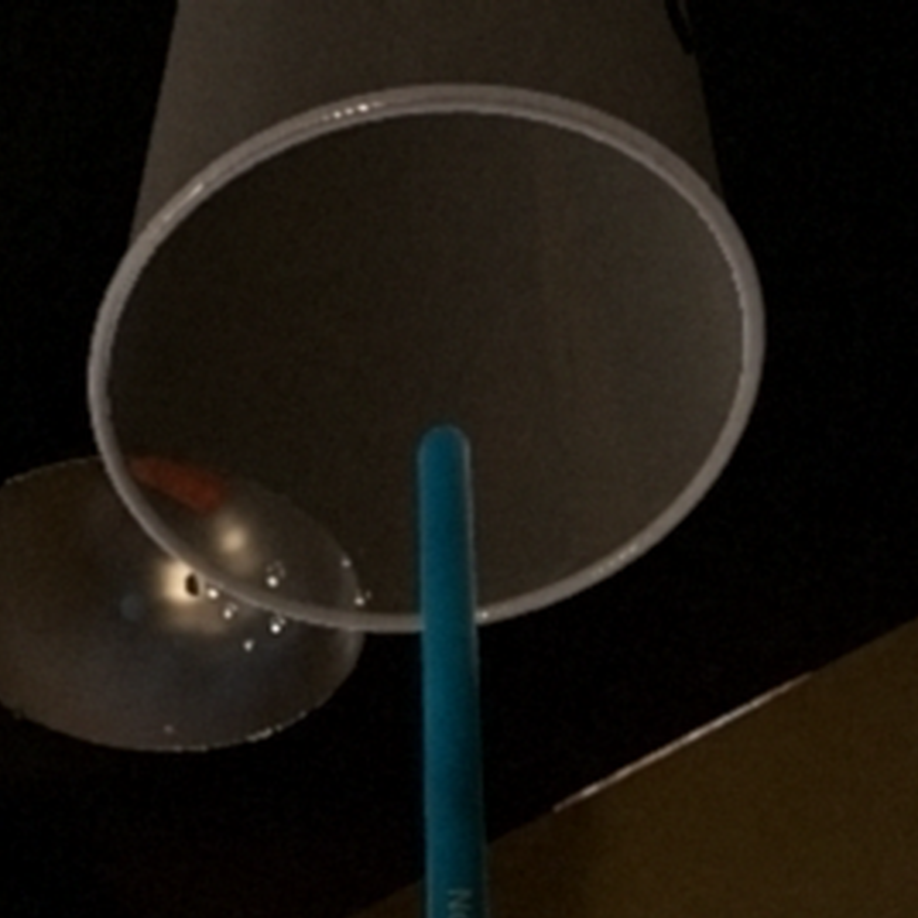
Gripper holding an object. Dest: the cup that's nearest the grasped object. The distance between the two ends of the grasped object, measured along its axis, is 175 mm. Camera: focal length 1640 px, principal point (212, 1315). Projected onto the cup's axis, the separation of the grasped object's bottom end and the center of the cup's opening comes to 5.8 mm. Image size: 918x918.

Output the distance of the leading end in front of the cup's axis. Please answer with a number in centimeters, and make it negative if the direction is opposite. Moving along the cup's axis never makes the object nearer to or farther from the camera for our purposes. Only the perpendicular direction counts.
0.0
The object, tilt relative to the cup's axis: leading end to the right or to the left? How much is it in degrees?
Left, 1°
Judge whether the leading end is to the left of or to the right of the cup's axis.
Right
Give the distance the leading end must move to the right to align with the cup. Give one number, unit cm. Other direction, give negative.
-0.4
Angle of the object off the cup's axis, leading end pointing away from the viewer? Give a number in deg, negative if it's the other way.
12
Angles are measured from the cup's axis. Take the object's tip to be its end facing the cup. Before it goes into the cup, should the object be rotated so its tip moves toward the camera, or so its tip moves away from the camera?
It should be rotated so its tip moves toward the camera.
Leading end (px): (443, 446)
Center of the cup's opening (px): (418, 416)
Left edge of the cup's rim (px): (108, 434)
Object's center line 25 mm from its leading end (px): (447, 561)
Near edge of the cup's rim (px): (418, 112)
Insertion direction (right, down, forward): [0.04, -0.96, 0.26]
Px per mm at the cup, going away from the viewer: 5.3
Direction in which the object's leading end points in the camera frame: [0.05, -0.89, 0.46]
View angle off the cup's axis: 46°
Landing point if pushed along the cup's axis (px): (444, 413)
